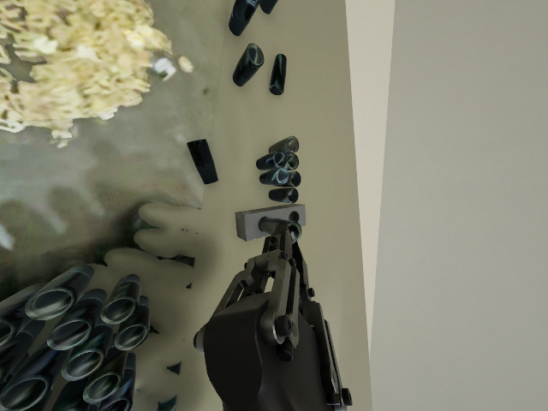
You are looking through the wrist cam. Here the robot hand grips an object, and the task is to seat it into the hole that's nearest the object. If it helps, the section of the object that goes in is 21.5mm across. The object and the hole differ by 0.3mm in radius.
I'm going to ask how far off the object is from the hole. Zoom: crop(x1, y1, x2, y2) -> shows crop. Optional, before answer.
crop(220, 170, 320, 270)
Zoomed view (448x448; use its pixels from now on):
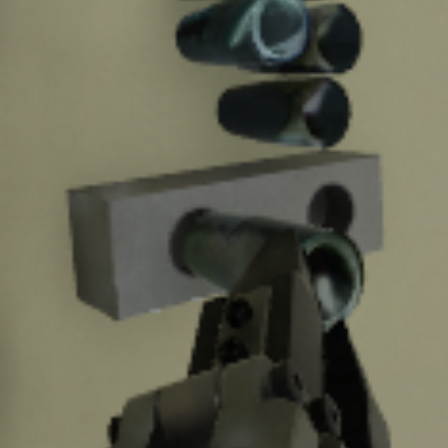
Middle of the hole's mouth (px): (200, 242)
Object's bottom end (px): (210, 244)
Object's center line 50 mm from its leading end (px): (321, 279)
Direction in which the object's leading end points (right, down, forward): [-0.56, -0.06, 0.83]
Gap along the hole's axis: 26 mm
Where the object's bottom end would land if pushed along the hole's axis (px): (165, 231)
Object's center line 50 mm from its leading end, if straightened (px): (324, 279)
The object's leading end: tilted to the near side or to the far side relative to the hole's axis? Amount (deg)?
Far side, 0.9°
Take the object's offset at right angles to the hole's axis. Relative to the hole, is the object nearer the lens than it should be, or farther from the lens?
Nearer
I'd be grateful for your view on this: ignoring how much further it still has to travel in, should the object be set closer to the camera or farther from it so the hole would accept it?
farther
